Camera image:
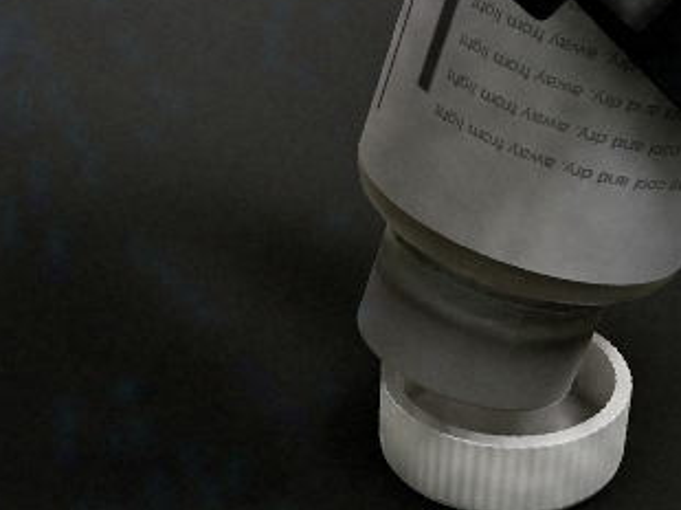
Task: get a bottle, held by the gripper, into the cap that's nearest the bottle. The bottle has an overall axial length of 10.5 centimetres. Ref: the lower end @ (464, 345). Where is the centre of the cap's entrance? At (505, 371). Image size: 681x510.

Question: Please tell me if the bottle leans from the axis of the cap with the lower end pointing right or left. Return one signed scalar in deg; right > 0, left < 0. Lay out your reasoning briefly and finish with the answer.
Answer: Lower end at (464, 345)
50 mm back along its center line: (580, 46)
If it were straight, that would be at (482, 39)
The difference has a component of 98.3 px right
At about 7.36 px/mm, that's 98.3 / 7.36 = 13.4 mm
Its top leans asin(13.4 / 50) = 16° that way, so its lower end points left
=> -16
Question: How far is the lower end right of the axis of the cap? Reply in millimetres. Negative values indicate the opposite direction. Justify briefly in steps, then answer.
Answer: Lower end at (464, 345), cap at (505, 371)
Gap along the axis ≈ 7.6 mm
Pushed straight in, it lands at (462, 385)
Its miss has a component of 42.1 px left
Scale that way ≈ 6.35 px/mm
Offset = 42.1 / 6.35 = 6.6 mm
=> -6.6
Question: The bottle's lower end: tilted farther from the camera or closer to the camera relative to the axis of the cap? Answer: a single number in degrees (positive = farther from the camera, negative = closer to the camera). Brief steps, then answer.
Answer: If it were straight, the bottle would be seen about 57° from end-on
It's seen about 62° from end-on
Its top leans 62 - 57 = 5° farther from the camera, so its lower end points closer to the camera
=> -5
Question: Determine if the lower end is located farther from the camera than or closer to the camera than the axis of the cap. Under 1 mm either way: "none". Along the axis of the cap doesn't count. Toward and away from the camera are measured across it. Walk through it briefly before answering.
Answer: Lower end at (464, 345), cap at (505, 371)
Gap along the axis ≈ 7.6 mm
Pushed straight in, it lands at (462, 385)
Its miss has a component of 16.6 px closer to the camera
Scale that way ≈ 3.57 px/mm
Offset = 16.6 / 3.57 = 4.6 mm
=> Closer
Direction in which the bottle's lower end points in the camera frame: [-0.25, 0.81, 0.53]
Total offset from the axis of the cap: 8.1 mm
